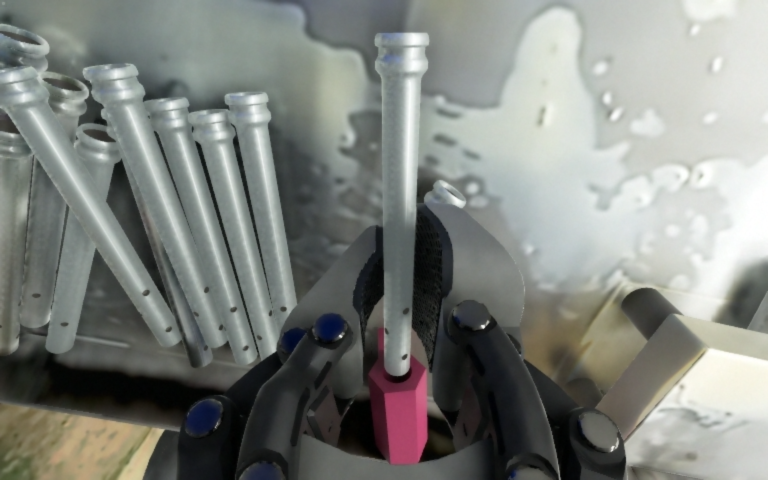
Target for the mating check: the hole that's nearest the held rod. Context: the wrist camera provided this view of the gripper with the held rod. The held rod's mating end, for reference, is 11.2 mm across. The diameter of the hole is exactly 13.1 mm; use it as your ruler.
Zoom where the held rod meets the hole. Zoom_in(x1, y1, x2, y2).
zoom_in(320, 270, 440, 390)
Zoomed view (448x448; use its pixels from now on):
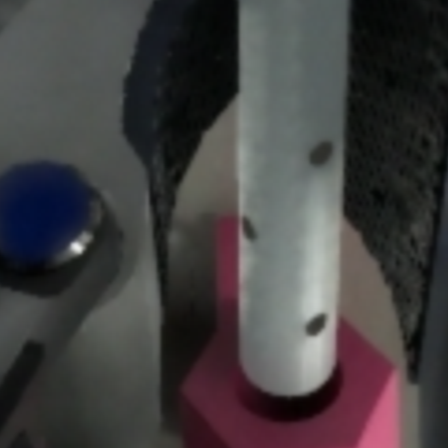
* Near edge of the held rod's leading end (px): [290, 399]
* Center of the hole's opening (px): [287, 377]
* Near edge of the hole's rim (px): [290, 422]
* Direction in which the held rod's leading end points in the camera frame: [0.01, 0.87, 0.49]
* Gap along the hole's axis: 0.7 mm
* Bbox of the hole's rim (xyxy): [231, 335, 343, 422]

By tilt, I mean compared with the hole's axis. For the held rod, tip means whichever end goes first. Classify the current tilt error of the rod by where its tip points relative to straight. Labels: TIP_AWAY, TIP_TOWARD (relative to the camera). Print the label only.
TIP_AWAY

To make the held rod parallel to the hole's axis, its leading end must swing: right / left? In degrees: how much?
Right, 3 deg

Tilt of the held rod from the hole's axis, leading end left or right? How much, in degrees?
Left, 3 deg
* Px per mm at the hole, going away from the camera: 6.6
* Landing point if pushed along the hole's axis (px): [287, 364]

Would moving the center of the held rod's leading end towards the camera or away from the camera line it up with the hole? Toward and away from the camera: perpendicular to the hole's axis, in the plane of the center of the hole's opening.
Towards

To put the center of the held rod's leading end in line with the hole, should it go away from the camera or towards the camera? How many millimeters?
Towards, 1.9 mm
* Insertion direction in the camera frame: [0.06, 0.89, 0.45]
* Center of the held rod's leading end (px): [287, 360]
